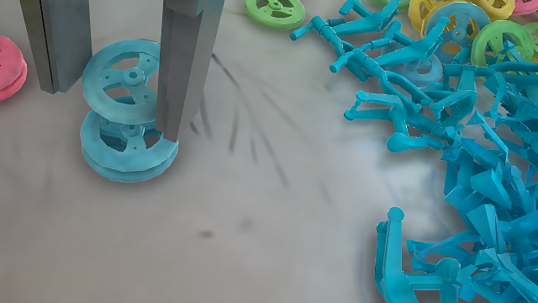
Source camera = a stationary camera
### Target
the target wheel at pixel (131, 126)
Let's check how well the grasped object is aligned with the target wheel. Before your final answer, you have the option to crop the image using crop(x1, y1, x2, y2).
crop(20, 40, 230, 250)
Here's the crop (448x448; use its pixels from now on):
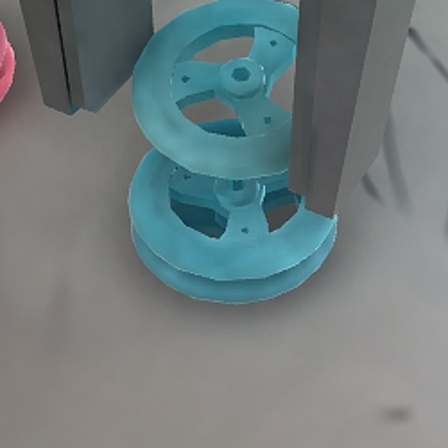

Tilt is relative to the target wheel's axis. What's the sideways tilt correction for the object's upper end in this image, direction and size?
Right, 7°

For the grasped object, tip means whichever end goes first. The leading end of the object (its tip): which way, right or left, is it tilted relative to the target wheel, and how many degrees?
Right, 7°

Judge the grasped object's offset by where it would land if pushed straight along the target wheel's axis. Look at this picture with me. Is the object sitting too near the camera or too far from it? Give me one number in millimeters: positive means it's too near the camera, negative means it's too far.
-7 mm

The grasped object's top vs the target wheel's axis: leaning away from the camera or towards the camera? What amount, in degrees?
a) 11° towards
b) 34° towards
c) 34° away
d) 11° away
a

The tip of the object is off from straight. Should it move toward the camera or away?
toward

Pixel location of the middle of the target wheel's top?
(236, 184)

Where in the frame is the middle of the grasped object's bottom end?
(246, 95)

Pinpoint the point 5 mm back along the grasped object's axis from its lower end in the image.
(240, 74)

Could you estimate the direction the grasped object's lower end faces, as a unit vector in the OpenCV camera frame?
[-0.13, 0.45, 0.89]

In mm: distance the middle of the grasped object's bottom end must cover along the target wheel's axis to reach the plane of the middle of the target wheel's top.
11 mm

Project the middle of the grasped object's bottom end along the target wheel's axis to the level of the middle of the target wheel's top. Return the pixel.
(248, 147)

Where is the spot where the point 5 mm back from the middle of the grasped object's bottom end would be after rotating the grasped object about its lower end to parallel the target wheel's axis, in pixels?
(245, 69)

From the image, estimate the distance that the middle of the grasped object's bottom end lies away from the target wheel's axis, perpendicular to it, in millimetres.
8
